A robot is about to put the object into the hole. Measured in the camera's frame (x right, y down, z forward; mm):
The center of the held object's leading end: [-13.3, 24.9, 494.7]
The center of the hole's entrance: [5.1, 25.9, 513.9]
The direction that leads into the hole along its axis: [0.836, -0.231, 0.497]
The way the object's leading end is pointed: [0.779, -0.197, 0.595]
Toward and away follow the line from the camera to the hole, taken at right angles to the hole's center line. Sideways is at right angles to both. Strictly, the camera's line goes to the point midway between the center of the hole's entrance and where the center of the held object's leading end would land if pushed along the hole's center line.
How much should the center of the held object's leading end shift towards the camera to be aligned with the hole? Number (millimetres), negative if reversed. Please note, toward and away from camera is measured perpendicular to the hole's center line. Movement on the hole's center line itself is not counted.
-8.2
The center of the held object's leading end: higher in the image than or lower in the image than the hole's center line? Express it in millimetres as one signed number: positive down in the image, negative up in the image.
-5.4
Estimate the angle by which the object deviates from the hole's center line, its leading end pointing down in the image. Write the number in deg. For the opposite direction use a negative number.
1
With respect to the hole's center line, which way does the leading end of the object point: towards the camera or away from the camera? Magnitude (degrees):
7 degrees away
